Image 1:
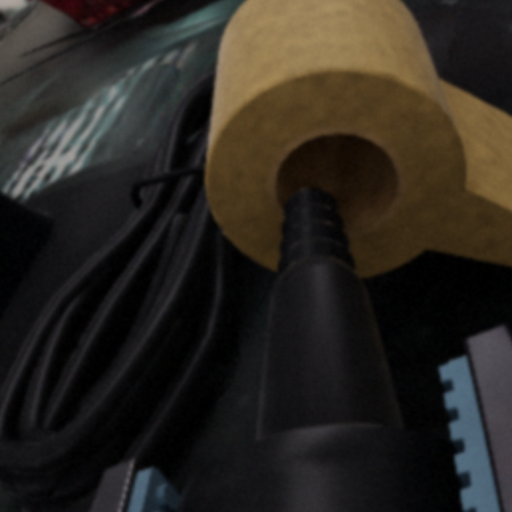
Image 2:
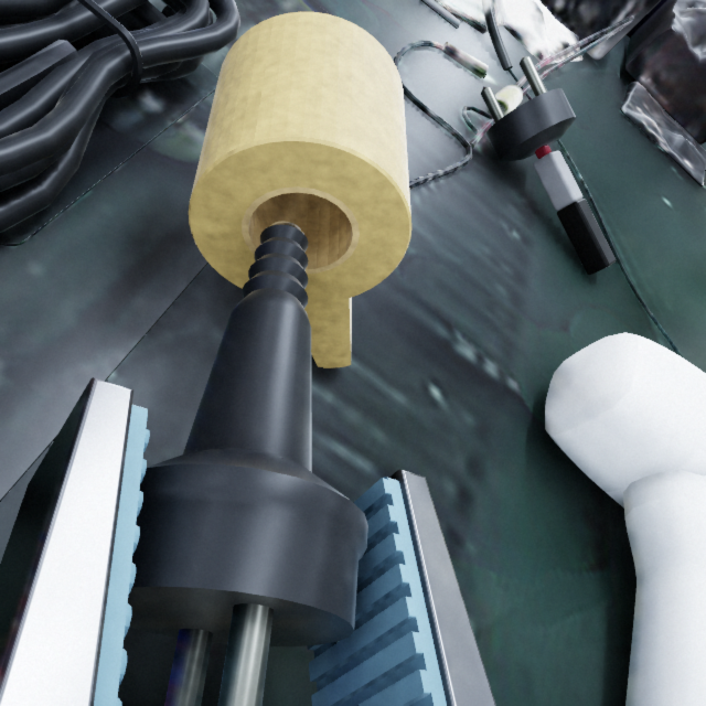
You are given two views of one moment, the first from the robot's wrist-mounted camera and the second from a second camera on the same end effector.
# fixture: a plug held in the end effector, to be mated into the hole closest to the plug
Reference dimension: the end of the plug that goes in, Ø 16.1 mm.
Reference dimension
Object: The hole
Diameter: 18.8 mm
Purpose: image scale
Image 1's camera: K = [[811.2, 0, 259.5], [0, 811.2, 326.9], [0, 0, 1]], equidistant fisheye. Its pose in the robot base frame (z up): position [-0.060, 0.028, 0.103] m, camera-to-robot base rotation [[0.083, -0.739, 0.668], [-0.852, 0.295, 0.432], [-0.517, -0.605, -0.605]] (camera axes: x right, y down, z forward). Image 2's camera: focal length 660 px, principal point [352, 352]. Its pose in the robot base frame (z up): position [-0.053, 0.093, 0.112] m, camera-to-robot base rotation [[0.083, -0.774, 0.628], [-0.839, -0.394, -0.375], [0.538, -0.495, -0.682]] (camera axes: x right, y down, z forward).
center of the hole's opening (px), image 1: [337, 186]
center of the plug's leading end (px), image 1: [310, 198]
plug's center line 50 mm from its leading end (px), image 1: [334, 495]
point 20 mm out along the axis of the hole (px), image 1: [346, 272]
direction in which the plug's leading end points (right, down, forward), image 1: [-0.01, -0.76, 0.65]
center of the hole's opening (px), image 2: [300, 233]
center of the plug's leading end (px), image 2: [286, 229]
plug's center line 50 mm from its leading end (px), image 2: [241, 502]
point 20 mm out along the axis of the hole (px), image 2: [293, 318]
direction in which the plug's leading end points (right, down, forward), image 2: [0.06, -0.83, 0.55]
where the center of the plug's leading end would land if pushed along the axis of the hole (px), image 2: [287, 218]
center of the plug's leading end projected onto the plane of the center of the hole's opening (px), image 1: [309, 187]
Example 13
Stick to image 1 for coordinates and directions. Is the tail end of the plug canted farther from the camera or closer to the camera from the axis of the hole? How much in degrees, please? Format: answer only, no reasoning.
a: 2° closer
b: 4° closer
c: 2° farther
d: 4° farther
d
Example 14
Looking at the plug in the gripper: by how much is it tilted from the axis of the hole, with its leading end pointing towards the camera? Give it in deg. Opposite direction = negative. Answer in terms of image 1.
4
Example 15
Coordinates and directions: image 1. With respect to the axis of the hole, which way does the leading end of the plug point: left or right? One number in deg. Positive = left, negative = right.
1
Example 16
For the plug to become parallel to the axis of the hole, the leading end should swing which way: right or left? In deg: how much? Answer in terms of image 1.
right, 1°
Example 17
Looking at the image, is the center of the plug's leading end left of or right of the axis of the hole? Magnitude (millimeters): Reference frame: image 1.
left, 4.2 mm
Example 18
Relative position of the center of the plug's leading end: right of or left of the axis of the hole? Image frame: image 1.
left
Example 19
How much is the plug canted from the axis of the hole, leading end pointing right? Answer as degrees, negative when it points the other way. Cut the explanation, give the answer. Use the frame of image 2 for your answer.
3
